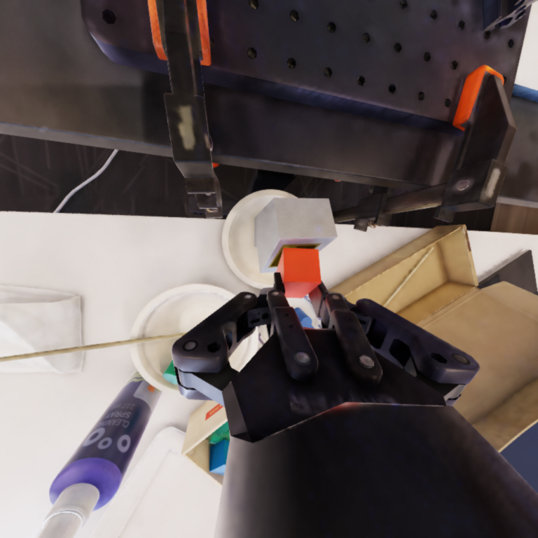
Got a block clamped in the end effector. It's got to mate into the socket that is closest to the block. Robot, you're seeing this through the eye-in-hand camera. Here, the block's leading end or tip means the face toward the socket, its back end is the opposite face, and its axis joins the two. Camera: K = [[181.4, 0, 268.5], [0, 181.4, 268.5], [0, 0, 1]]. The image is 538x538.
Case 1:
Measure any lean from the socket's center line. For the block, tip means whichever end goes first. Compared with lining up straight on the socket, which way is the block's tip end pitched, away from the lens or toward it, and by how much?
Away from the lens, 7°
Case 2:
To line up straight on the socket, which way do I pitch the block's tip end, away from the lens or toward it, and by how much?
Toward the lens, 7°
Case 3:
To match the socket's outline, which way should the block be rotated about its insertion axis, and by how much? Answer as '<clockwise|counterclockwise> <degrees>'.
clockwise 7
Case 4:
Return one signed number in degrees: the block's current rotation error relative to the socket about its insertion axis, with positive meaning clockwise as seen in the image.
-7
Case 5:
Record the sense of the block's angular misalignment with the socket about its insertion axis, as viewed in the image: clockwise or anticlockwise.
anticlockwise
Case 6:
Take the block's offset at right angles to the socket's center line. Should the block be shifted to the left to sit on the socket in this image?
Yes
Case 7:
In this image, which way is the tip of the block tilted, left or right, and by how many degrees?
Right, 7 degrees
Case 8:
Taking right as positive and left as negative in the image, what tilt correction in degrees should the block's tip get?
-7°
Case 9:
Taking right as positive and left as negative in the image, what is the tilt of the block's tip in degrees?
7°
